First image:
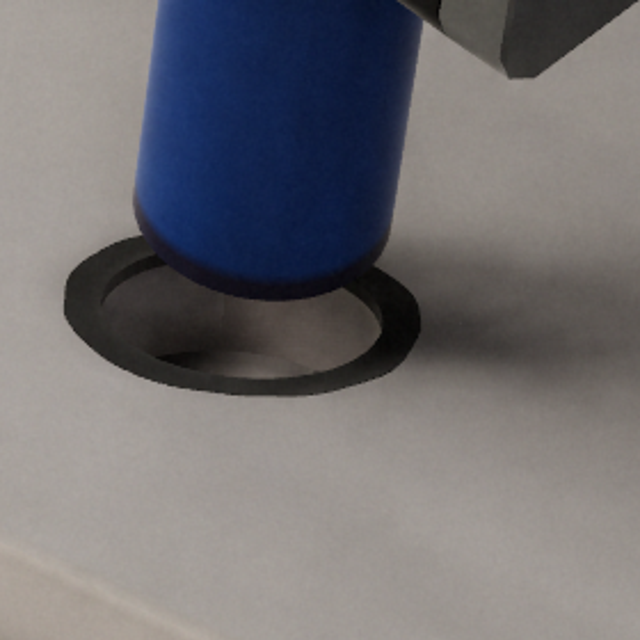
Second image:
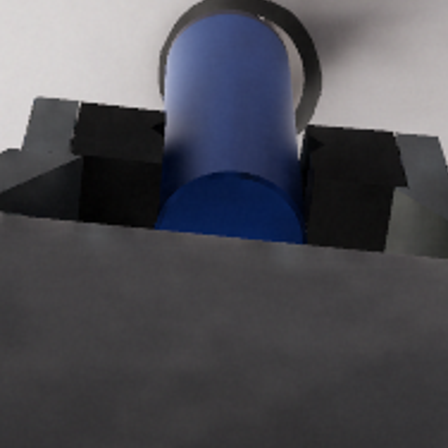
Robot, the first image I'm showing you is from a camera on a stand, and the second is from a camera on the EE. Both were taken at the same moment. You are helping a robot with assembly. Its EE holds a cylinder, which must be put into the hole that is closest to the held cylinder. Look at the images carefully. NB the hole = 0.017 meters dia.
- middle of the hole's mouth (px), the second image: (239, 77)

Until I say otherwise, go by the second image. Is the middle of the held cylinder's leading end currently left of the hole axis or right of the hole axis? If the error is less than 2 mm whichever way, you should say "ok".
ok

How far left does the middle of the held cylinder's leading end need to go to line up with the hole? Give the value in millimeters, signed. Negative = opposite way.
-0.5
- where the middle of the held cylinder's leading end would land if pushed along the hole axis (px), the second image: (235, 60)

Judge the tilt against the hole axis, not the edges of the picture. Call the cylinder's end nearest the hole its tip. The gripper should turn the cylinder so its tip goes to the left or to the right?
So the tip goes to the right.

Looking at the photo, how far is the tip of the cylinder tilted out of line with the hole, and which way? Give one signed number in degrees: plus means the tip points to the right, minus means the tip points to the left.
-11°

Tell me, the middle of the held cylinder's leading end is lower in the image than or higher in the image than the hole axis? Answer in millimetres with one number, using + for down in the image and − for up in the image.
-2.2

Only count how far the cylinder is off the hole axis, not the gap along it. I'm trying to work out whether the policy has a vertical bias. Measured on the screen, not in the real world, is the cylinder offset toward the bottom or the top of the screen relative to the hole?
Top
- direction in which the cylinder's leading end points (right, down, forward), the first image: [-0.12, 0.66, 0.74]

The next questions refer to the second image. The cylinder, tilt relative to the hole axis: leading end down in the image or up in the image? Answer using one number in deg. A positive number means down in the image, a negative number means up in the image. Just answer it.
-14
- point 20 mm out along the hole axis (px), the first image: (267, 15)
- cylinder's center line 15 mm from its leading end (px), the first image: (287, 35)
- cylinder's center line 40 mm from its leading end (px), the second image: (229, 203)
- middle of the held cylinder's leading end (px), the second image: (227, 66)
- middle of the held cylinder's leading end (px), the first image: (261, 214)
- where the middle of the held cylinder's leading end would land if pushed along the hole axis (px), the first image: (254, 295)
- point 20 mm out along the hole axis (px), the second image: (210, 100)
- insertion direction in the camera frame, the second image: [0.24, -0.14, 0.96]
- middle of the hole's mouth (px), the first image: (242, 311)
